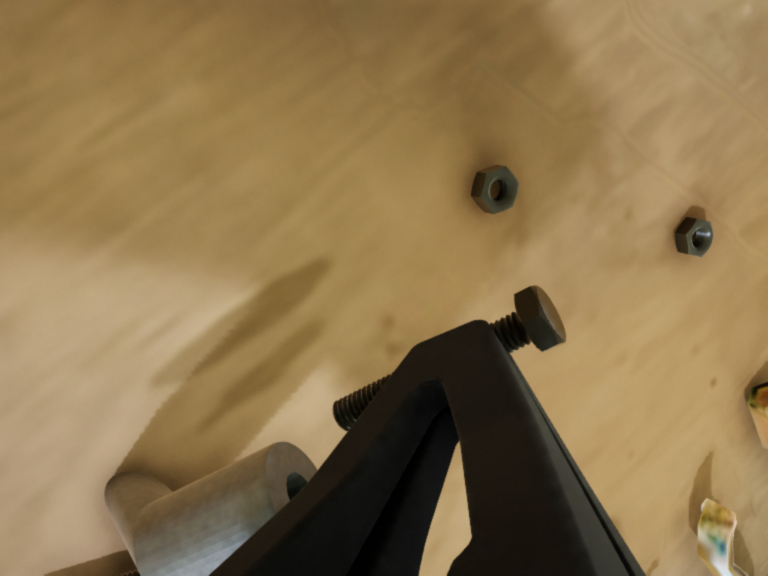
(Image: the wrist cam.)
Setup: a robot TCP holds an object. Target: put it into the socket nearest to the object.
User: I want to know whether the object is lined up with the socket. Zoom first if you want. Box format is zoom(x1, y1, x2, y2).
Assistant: zoom(210, 320, 420, 530)
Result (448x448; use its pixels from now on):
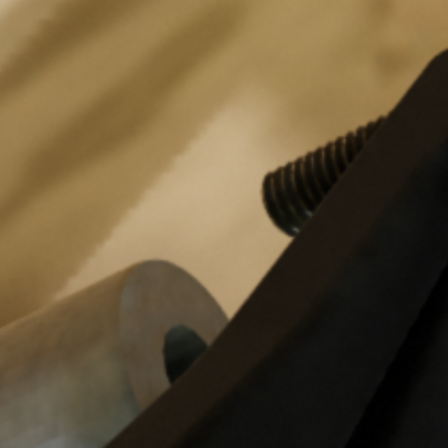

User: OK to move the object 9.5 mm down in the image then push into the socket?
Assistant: Not yet. Swing the object's rear end 4 deg farther from the camera, pivoting on its leading end. Then make that move, and guide it straight in.
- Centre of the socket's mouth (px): (195, 376)
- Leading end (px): (279, 206)
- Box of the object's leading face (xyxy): [258, 173, 301, 240]
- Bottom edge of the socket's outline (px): (218, 428)
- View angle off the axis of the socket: 62 deg
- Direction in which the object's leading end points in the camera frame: [-0.82, 0.45, 0.35]
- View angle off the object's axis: 63 deg
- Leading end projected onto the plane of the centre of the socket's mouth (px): (149, 269)
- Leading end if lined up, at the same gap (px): (328, 315)
